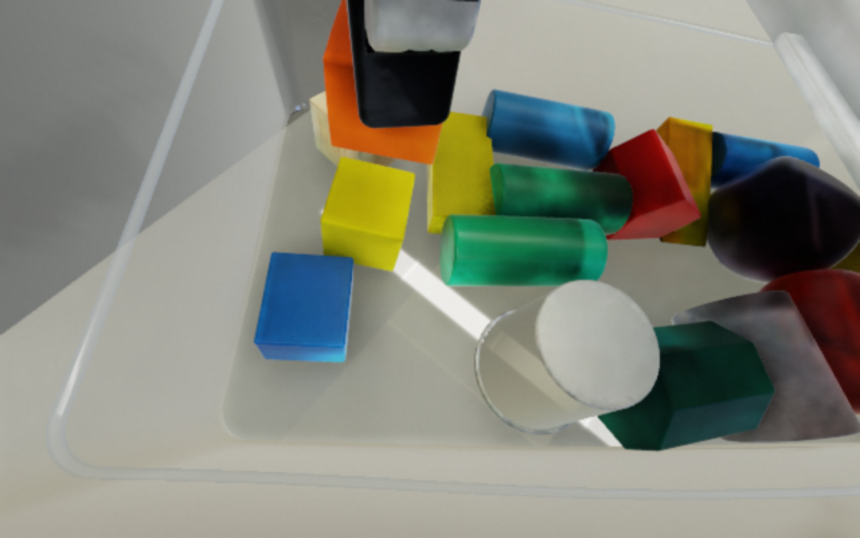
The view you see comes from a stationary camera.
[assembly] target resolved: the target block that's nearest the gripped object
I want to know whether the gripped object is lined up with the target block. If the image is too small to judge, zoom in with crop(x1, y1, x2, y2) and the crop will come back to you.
crop(280, 80, 500, 300)
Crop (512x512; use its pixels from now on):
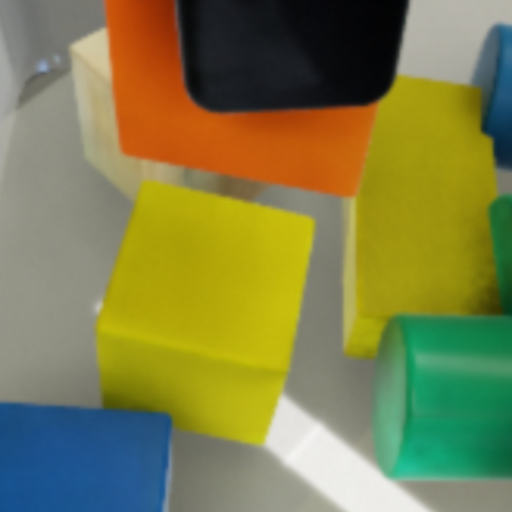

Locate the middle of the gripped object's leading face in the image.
(254, 99)

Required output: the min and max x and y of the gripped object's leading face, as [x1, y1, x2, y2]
[118, 1, 372, 204]

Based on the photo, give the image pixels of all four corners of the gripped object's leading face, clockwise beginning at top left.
(159, 1), (372, 47), (356, 204), (118, 158)

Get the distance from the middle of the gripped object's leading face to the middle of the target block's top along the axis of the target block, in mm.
27.6 mm

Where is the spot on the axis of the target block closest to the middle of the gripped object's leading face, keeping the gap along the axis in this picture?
(218, 140)

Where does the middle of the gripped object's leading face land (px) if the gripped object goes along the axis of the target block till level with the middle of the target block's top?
(241, 229)

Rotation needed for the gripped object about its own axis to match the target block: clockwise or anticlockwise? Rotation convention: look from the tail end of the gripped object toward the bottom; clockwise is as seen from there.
clockwise

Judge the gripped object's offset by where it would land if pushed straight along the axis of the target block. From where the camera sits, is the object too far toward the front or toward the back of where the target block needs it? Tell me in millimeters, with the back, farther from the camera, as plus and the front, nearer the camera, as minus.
+8.1 mm

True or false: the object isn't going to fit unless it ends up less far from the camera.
True

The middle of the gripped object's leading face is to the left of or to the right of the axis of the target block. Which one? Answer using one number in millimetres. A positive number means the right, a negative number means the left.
4.1

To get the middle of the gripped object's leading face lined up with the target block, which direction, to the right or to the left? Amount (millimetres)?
left, 4.1 mm

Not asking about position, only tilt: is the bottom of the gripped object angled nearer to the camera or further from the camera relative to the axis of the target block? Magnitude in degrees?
0 degrees

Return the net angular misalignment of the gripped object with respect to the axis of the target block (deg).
0 degrees
